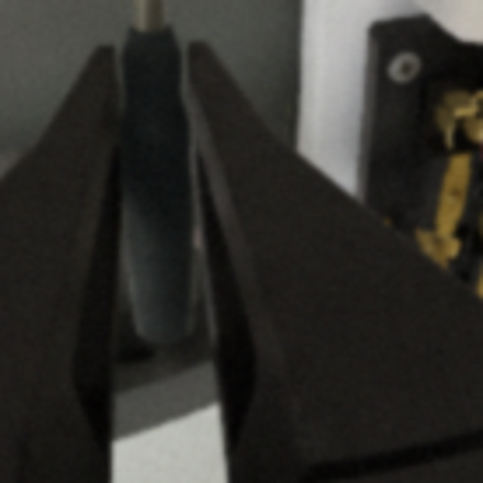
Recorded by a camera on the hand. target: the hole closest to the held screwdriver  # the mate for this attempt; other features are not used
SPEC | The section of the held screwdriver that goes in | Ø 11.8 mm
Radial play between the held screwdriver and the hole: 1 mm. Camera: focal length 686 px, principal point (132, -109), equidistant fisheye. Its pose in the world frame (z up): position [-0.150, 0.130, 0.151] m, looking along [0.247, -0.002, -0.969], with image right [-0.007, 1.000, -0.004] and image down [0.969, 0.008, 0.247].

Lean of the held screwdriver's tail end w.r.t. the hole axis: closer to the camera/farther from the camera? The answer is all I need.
farther

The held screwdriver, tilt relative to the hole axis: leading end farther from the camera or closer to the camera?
closer

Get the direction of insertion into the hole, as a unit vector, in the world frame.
[1.00, 0.05, 0.00]

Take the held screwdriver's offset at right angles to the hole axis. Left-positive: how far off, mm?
-7.0 mm

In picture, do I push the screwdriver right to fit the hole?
No

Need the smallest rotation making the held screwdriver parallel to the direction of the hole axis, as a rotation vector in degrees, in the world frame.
[0, 9, 0]

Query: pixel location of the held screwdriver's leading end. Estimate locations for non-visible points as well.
(164, 333)

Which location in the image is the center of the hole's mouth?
(128, 337)

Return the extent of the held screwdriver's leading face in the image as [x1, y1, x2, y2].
[139, 317, 189, 349]

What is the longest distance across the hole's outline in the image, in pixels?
72 px

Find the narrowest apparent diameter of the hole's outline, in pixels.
52 px

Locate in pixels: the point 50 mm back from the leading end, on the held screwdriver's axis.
(156, 108)

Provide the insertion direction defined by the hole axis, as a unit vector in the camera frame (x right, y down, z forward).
[0.05, 0.97, 0.25]

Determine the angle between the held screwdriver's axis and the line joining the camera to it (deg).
47°

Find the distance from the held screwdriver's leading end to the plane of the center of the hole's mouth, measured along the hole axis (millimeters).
0.8 mm

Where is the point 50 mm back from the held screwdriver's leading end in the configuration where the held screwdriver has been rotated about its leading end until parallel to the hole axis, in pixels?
(157, 131)

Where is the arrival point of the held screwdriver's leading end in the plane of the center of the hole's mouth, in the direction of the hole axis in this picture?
(164, 335)

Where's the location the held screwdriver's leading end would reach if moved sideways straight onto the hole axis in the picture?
(128, 334)
